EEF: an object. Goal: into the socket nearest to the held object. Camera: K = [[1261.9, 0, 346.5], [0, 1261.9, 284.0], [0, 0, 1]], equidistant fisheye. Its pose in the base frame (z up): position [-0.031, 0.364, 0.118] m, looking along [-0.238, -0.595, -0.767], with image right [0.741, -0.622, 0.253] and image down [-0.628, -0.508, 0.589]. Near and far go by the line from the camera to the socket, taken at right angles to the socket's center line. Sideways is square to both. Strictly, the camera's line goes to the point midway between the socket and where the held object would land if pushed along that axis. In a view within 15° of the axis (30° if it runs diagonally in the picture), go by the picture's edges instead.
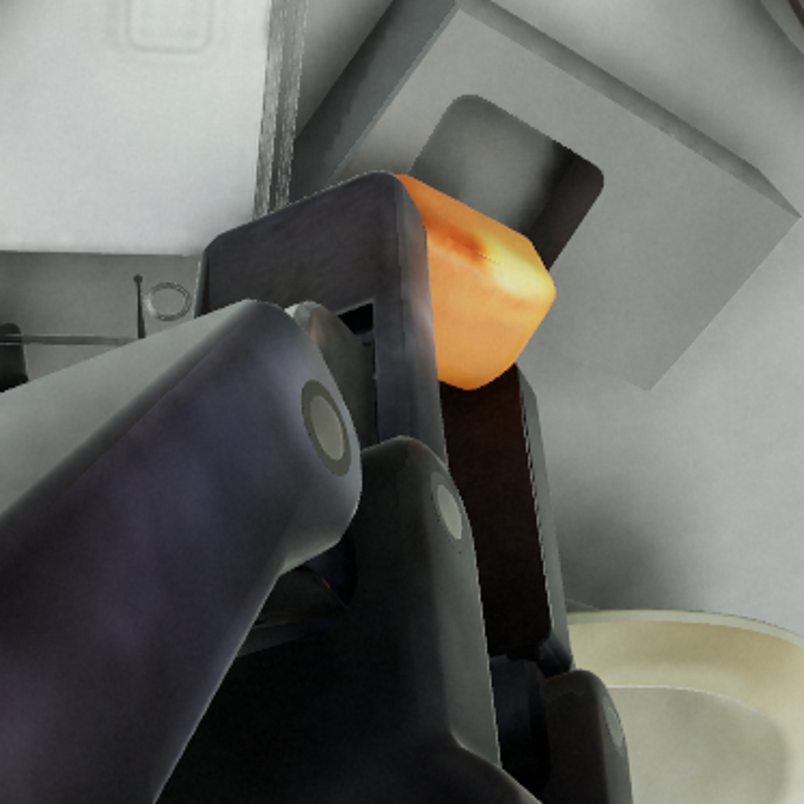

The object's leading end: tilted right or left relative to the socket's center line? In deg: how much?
0.0 degrees
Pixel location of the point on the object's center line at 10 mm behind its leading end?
(455, 309)
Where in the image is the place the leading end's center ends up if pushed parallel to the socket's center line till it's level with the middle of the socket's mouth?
(424, 250)
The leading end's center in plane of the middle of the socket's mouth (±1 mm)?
Yes
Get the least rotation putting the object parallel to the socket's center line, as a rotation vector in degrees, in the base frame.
[0, 0, 0]
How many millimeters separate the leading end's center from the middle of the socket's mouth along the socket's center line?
1 mm
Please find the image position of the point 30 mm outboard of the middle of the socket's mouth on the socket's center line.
(611, 375)
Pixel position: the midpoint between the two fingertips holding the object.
(376, 327)
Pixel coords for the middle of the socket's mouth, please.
(498, 198)
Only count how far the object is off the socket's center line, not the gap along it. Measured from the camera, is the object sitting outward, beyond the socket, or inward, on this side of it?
Outward
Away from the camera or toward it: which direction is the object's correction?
Toward the camera.
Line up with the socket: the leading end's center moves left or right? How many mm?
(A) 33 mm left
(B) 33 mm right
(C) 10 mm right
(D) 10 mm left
C
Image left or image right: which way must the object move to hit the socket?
Image right
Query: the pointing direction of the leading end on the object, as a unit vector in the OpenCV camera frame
[-0.25, -0.59, 0.77]
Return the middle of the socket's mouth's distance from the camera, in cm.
13.7 cm
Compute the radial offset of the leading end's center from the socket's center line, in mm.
10
